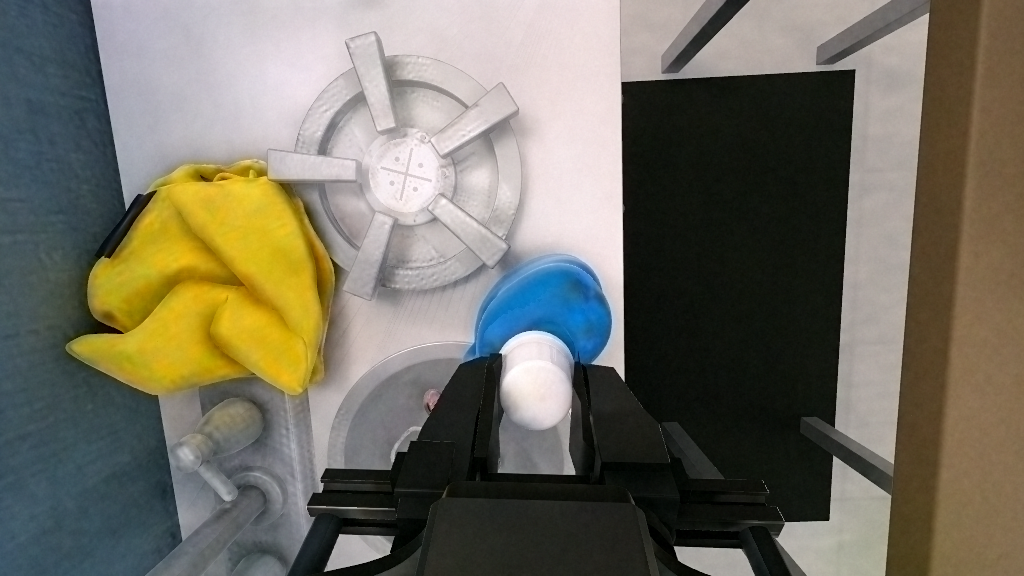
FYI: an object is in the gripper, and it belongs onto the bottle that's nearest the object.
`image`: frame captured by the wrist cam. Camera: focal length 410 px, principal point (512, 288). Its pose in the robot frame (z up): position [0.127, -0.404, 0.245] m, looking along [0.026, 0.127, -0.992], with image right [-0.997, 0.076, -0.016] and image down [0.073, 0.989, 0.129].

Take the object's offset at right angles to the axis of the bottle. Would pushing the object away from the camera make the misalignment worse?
Yes
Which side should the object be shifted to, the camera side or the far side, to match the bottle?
The camera side, 3.9 mm.
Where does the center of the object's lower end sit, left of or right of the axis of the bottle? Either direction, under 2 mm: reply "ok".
Left
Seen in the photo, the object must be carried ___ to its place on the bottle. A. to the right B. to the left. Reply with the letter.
A
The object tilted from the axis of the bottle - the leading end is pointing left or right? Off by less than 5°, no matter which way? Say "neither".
neither
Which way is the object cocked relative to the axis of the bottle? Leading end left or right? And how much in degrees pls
Right, 1°
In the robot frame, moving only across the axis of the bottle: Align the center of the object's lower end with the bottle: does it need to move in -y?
Yes
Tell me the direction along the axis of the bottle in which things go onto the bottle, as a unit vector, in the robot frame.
[0.00, 0.00, -1.00]
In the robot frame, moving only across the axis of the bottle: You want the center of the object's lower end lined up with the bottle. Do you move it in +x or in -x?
-x
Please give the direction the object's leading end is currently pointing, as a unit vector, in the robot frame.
[-0.02, 0.00, -1.00]
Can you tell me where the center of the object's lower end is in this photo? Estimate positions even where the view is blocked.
(534, 368)
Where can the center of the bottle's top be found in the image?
(552, 352)
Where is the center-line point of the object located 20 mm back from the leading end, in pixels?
(536, 391)
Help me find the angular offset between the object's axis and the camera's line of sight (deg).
19°
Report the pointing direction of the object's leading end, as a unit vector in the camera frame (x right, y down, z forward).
[0.04, -0.13, 0.99]
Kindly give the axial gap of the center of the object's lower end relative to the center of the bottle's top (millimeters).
0.9 mm
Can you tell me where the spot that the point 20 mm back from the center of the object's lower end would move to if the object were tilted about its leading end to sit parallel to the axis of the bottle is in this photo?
(537, 391)
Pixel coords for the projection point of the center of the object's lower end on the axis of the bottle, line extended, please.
(552, 353)
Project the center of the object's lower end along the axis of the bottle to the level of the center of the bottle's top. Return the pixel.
(534, 367)
